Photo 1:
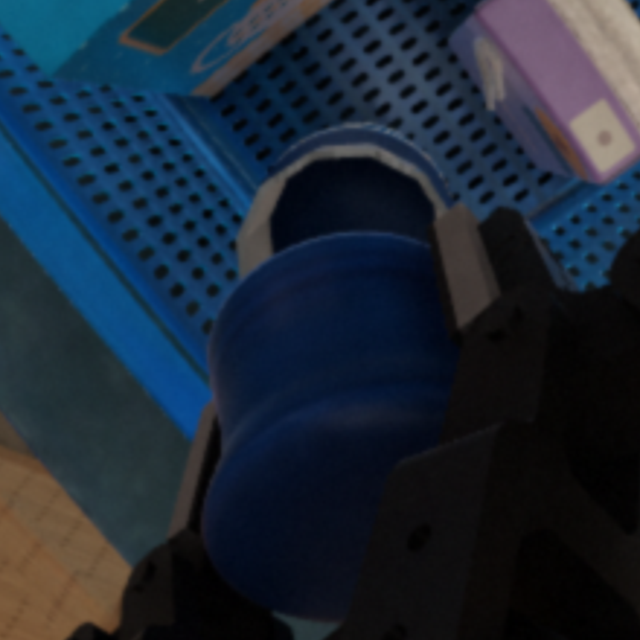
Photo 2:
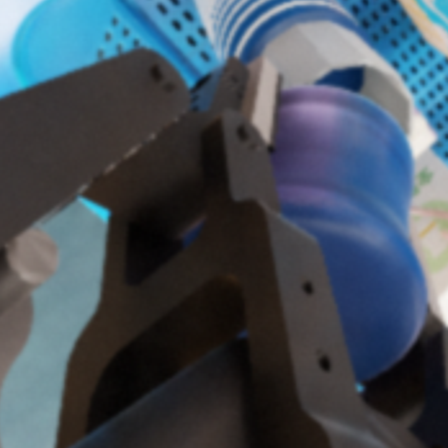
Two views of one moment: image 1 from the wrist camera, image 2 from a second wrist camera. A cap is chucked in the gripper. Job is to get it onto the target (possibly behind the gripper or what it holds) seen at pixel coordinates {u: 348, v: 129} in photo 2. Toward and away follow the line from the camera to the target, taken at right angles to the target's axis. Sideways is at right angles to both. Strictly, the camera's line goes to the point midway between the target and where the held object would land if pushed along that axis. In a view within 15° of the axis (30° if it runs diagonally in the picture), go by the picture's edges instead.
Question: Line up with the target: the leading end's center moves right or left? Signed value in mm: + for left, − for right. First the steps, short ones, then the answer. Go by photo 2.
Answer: Leading end at x=318, y=166, target at x=348, y=129
Gap along the axis ≈ 13.9 mm
Pushed straight on, it lands at x=302, y=138
Its miss has a component of 43.8 px left
Scale that way ≈ 3.81 px/mm
Offset = 43.8 / 3.81 = 11.5 mm
Answer: -11.5
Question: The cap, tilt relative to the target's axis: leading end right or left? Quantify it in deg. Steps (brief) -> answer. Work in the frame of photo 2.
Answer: Leading end at x=318, y=166
10 mm back along its center line: x=312, y=197
If it were straight, that would be at x=331, y=190
The difference has a component of 20.0 px left
At about 4.58 px/mm, that's 20.0 / 4.58 = 4.4 mm
Its back end leans asin(4.4 / 10) = 26° that way, so its leading end points right
Answer: right, 26 degrees
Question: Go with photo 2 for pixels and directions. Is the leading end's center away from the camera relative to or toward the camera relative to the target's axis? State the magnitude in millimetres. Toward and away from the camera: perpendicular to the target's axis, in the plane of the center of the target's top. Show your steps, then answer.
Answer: Leading end at x=318, y=166, target at x=348, y=129
Gap along the axis ≈ 13.9 mm
Pushed straight on, it lands at x=302, y=138
Its miss has a component of 19.3 px toward the camera
Scale that way ≈ 3.12 px/mm
Offset = 19.3 / 3.12 = 6.2 mm
Answer: toward, 6.2 mm
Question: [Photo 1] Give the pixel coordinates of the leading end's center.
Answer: x=349, y=352
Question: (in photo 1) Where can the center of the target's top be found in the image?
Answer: x=348, y=260
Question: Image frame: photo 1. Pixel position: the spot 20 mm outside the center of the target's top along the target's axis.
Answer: x=343, y=282
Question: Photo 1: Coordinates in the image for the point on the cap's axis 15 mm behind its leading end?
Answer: x=364, y=416
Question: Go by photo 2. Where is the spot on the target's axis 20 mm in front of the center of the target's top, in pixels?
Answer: x=377, y=168
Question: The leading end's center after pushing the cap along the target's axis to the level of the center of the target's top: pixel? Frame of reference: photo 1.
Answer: x=352, y=331
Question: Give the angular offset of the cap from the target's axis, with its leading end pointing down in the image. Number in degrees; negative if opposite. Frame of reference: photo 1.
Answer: -24
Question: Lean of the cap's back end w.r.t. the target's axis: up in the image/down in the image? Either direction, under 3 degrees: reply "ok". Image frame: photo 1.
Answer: down
